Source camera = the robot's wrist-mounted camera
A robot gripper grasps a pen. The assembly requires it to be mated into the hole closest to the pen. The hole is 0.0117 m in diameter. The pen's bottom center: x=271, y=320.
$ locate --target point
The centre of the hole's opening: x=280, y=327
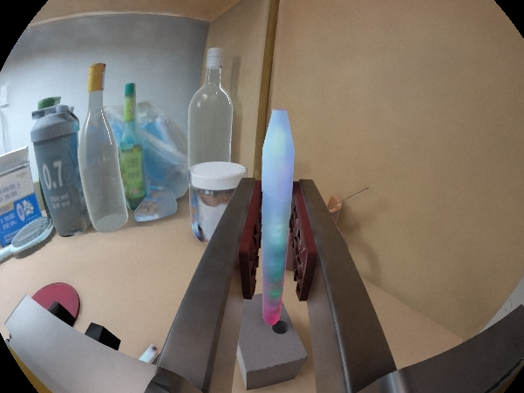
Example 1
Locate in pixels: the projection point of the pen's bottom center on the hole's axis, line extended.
x=281, y=320
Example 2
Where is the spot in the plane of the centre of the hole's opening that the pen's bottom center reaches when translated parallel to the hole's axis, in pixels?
x=270, y=326
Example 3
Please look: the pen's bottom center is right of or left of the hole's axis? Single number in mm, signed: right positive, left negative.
-7
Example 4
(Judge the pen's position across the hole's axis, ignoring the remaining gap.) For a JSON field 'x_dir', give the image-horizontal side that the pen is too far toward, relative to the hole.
left
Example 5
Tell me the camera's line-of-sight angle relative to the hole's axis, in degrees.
32.4 deg
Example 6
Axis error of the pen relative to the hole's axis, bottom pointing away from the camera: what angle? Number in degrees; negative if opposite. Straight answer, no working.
+8.9
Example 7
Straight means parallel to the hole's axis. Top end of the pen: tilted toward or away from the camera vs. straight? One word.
toward
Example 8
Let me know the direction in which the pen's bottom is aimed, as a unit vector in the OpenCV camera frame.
[-0.02, 0.85, 0.53]
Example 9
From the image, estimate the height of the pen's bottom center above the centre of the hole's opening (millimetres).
8 mm
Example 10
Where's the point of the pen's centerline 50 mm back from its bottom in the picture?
x=273, y=277
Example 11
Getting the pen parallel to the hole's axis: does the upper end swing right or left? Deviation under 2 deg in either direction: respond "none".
Right
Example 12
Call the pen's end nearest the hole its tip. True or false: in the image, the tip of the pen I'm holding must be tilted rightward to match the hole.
False
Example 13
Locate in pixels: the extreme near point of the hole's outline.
x=279, y=334
